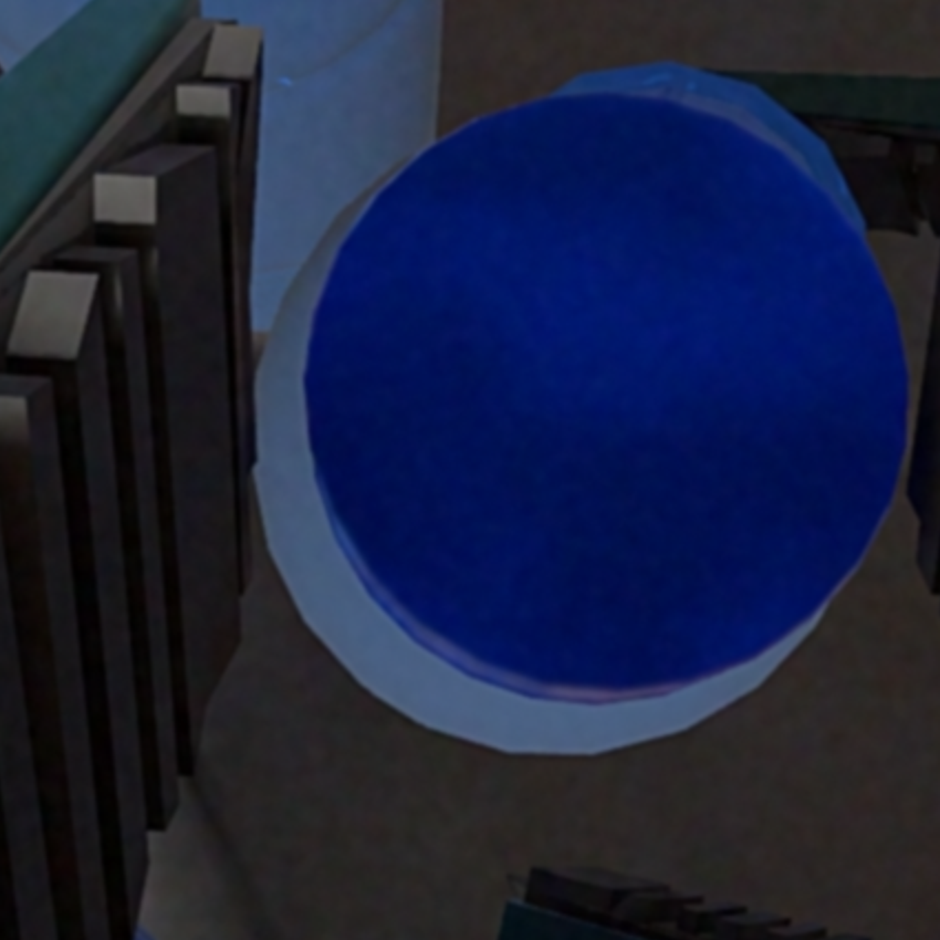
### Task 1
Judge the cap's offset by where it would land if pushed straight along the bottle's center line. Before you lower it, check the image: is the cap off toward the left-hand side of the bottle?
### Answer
Yes
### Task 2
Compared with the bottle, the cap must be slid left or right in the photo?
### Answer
Right
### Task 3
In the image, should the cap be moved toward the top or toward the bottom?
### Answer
Top
